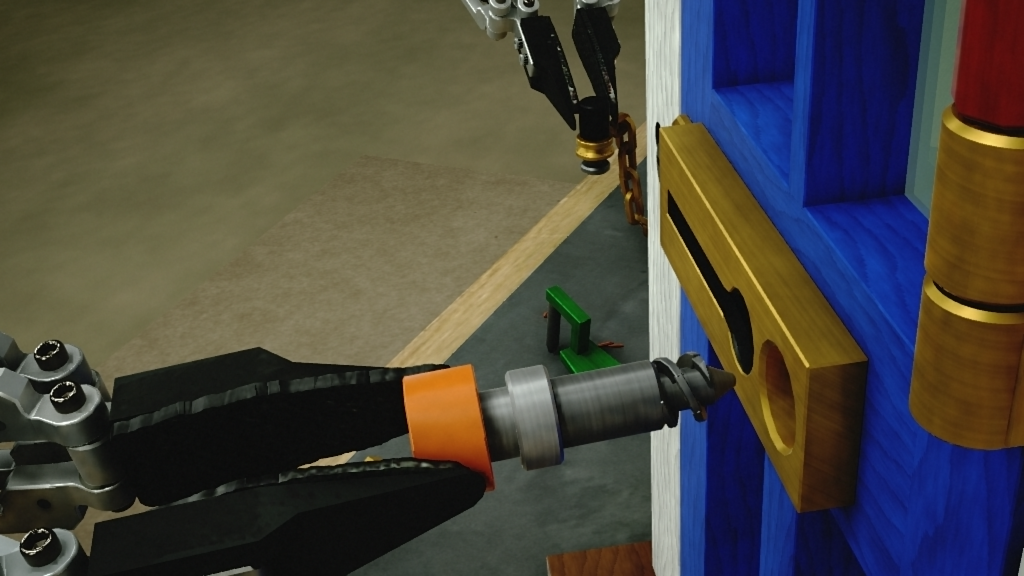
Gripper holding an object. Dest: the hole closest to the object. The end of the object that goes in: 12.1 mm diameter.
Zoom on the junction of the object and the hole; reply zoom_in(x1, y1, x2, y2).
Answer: zoom_in(460, 170, 840, 550)
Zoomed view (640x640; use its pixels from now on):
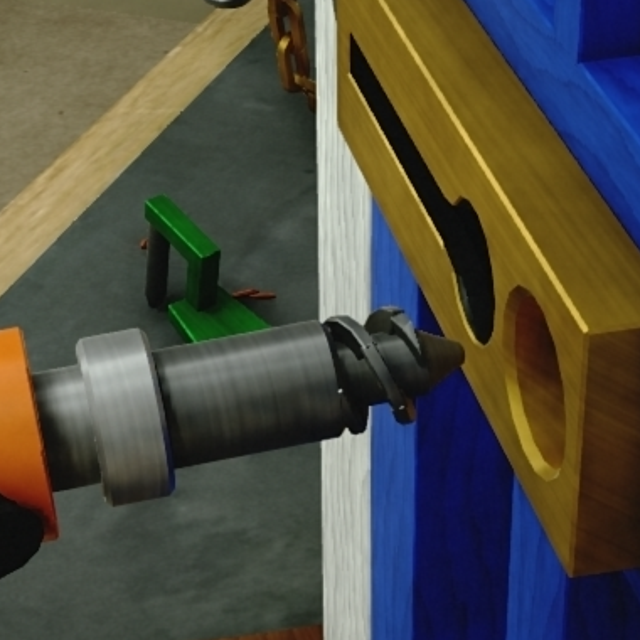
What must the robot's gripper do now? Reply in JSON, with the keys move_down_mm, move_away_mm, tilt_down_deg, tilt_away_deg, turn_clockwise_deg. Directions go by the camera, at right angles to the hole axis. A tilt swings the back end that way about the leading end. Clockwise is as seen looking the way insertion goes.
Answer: {"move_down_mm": 3.9, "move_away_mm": 0.1, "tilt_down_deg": -3, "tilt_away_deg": -2, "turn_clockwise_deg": 0}
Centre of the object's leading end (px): [463, 352]
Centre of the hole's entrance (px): [536, 382]
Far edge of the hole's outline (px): [512, 384]
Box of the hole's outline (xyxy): [508, 295, 566, 470]
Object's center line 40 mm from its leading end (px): [72, 426]
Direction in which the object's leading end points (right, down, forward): [0.98, -0.18, 0.05]
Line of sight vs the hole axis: 73.8 degrees
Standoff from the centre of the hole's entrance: 7 mm
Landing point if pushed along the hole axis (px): [530, 343]
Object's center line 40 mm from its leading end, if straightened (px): [70, 406]
